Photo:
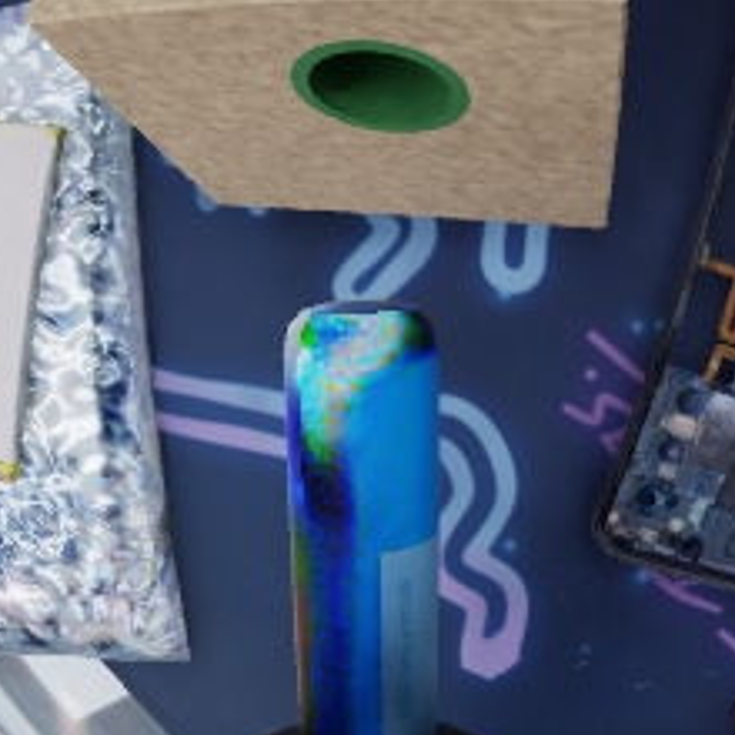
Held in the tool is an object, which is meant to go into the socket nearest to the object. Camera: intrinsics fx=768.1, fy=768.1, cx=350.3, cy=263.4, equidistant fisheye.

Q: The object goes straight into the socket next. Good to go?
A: No. Tilt the object's rear end 11 degrees left and 17 degrees towards the camera, pivoting on its leading end. Move the object 2.1 mm left. Then slide it straight in.
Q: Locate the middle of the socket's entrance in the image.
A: [379, 91]
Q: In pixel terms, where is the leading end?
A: [360, 301]
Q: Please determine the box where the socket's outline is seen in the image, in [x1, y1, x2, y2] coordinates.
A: [308, 51, 452, 125]
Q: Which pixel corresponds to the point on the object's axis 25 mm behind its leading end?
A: [363, 494]
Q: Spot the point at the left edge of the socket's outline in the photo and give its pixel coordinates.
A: [307, 79]
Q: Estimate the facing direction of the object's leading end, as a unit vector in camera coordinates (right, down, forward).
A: [-0.02, -1.00, -0.02]
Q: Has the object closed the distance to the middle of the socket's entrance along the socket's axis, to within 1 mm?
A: no
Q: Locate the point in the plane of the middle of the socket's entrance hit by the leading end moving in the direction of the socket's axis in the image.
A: [395, 92]
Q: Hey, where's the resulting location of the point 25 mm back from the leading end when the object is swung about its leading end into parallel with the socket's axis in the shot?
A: [326, 502]
